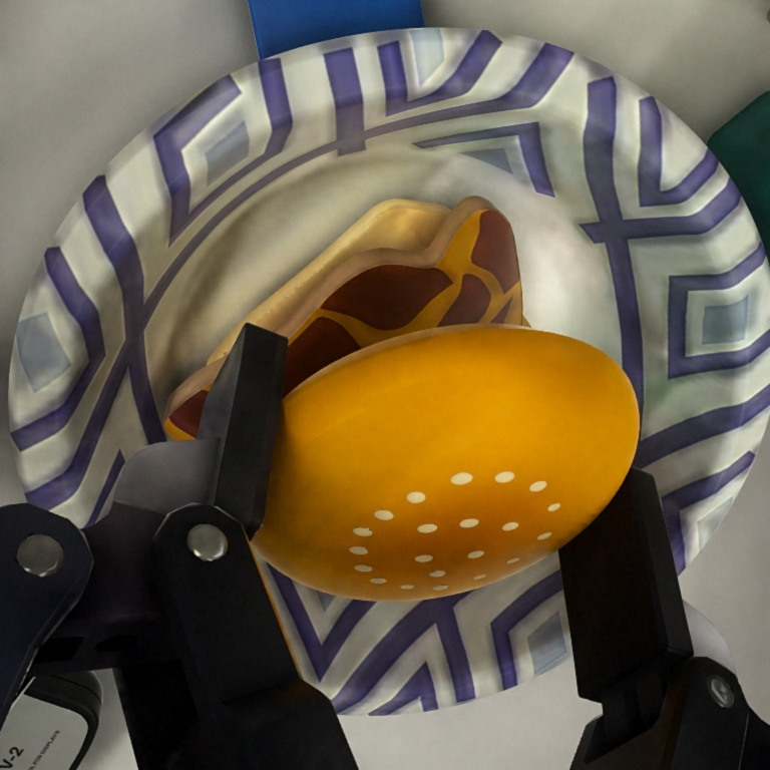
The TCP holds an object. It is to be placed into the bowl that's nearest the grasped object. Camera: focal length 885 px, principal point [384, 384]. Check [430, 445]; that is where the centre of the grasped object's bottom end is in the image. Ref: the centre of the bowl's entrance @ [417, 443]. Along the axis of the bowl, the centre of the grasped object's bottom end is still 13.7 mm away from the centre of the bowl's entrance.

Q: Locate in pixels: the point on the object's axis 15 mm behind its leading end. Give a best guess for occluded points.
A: [450, 517]
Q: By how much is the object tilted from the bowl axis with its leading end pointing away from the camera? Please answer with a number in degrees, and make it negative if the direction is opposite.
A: -23
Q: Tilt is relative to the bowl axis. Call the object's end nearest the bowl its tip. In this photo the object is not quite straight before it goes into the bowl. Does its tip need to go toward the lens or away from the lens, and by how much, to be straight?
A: Away from the lens, 23°
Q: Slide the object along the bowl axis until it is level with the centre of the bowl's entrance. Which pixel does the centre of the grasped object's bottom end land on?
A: [416, 408]
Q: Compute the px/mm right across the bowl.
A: 5.1
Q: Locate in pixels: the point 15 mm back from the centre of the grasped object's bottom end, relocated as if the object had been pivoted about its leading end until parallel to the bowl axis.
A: [448, 492]
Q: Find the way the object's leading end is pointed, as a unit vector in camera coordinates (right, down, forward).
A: [-0.19, -0.76, 0.62]
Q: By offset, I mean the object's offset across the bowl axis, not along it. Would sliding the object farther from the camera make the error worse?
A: No
